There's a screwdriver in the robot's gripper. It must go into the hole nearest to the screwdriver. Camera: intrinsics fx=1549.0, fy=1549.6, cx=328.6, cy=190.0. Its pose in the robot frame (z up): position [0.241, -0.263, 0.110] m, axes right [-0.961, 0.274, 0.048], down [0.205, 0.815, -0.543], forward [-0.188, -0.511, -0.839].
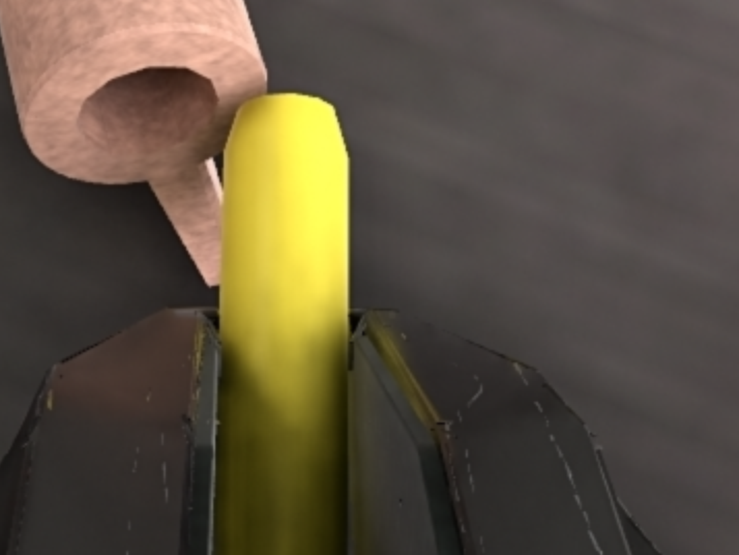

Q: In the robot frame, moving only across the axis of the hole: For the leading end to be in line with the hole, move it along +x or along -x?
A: +x
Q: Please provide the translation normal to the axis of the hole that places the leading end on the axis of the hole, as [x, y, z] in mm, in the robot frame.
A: [9.2, 0.0, 1.4]
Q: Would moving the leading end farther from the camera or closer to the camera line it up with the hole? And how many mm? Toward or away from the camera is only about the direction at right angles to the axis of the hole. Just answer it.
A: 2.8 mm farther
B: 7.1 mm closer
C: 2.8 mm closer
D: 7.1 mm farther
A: C
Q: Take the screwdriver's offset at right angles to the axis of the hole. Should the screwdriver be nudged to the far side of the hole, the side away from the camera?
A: No
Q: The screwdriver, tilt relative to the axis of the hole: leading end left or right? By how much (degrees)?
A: 17° right
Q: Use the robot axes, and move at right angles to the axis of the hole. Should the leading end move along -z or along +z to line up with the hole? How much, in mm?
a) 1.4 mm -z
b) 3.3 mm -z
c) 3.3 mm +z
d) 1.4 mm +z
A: d
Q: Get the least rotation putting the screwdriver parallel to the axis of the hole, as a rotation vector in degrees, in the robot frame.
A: [13, 0, 15]
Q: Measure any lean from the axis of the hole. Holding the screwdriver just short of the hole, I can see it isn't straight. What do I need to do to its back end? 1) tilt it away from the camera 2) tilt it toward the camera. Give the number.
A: 2
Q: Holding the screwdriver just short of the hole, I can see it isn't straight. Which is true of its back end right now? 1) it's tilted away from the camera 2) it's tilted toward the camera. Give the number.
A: 1
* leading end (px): [286, 113]
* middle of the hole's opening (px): [148, 112]
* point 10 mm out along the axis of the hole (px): [182, 237]
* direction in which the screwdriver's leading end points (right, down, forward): [0.00, -0.94, 0.34]
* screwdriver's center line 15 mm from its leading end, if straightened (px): [348, 301]
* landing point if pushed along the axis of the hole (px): [281, 97]
